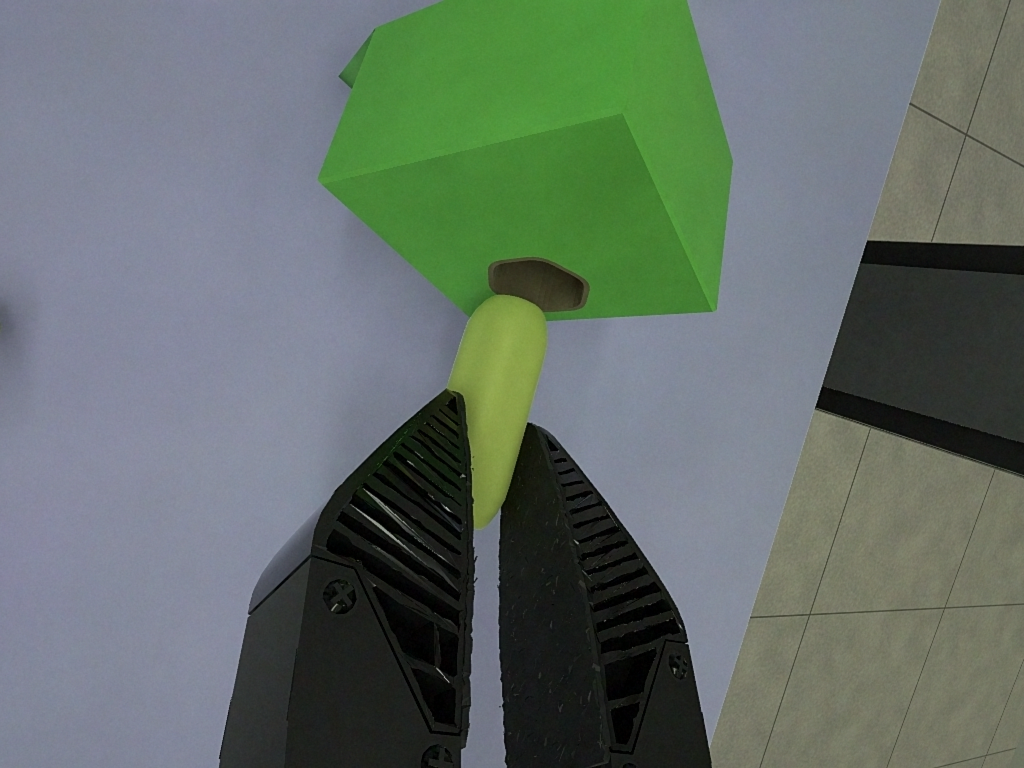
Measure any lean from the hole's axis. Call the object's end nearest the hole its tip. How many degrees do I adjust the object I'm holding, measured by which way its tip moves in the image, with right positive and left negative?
-3°

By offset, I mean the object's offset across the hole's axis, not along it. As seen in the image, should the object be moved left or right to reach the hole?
Right

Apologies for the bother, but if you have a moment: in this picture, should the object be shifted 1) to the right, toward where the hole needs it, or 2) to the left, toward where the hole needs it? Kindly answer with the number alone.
1

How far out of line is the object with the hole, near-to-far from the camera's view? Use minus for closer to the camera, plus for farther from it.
+2.1 mm

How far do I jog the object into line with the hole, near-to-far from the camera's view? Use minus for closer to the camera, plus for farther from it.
-2.1 mm

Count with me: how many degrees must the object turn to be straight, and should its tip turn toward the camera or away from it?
6 degrees, away from the camera.
